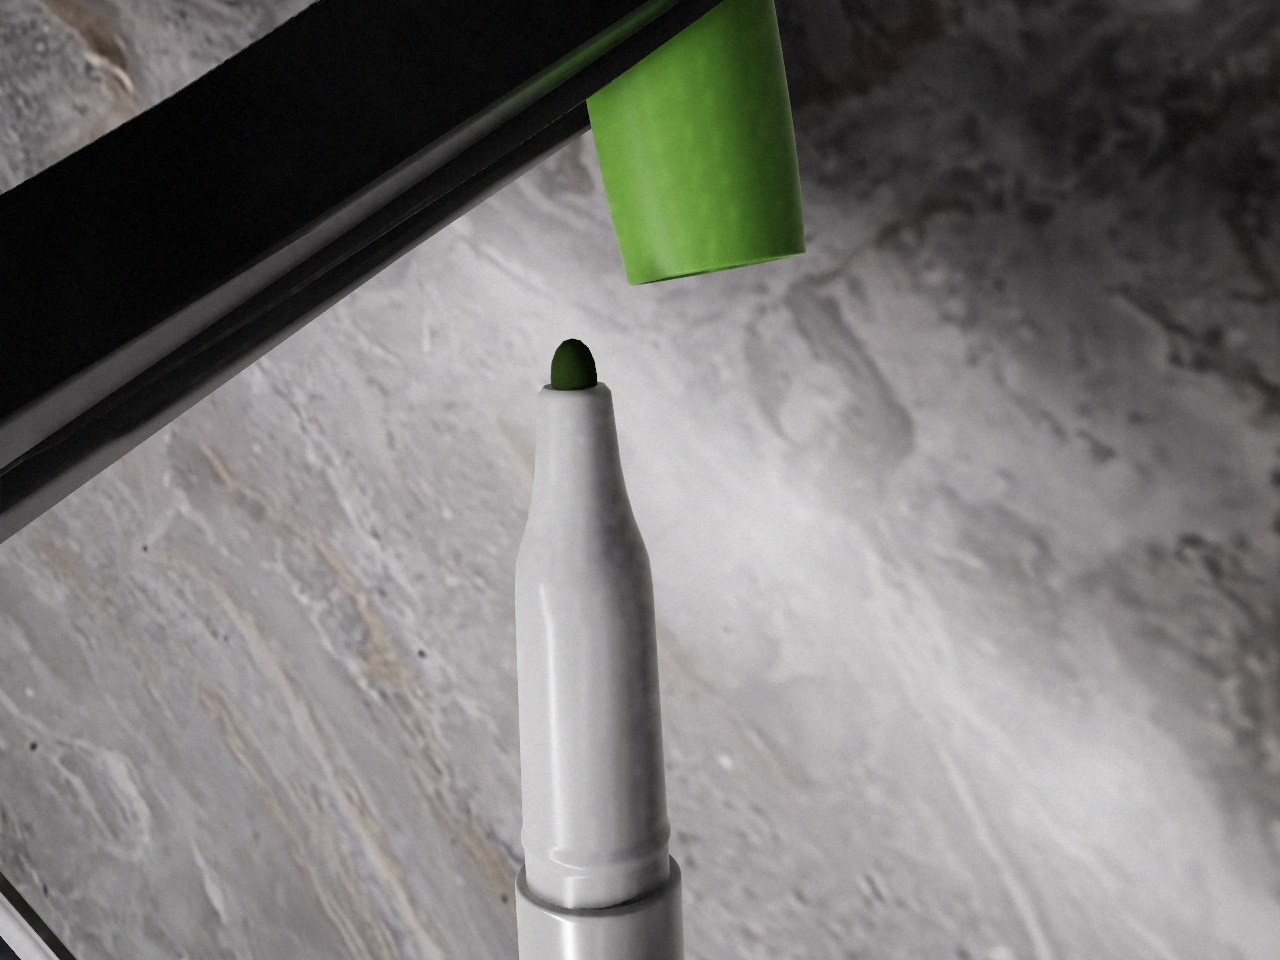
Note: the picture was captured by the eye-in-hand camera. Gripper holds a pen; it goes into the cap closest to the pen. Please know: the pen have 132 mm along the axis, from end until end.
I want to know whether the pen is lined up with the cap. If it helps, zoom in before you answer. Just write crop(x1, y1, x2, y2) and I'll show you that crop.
crop(240, 150, 990, 900)
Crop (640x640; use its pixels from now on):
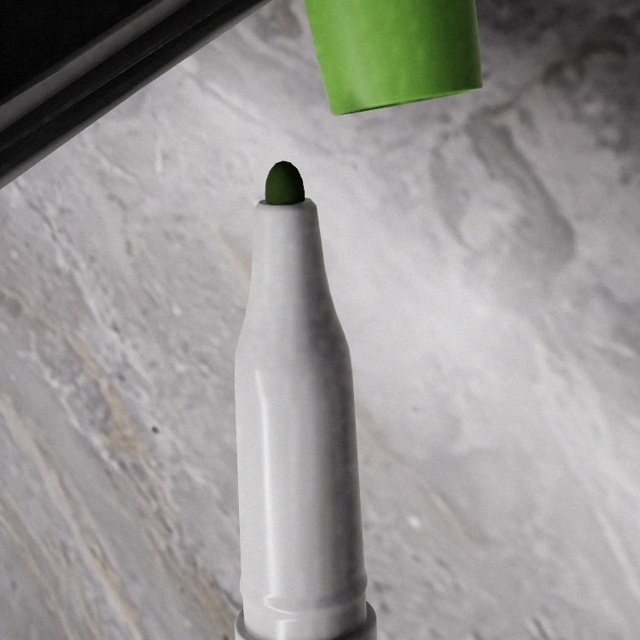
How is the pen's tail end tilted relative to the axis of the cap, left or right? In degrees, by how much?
left, 8°
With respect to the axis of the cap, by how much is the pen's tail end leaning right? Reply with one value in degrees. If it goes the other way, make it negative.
-8
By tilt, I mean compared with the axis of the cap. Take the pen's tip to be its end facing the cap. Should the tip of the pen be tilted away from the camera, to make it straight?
Yes
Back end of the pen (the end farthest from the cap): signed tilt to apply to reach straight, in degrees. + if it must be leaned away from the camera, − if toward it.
-7°
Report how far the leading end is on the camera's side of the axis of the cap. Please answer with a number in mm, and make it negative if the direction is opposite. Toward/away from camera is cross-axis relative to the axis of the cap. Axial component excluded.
8.1
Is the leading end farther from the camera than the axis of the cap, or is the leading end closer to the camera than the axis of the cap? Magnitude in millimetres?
closer, 8.1 mm
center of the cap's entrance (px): (407, 102)
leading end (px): (283, 160)
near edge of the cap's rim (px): (410, 100)
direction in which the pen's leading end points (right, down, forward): [-0.04, -0.97, -0.22]
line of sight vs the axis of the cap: 89°
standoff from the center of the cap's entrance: 2.4 mm
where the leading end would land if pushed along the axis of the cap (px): (276, 123)
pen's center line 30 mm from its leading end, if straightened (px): (365, 600)
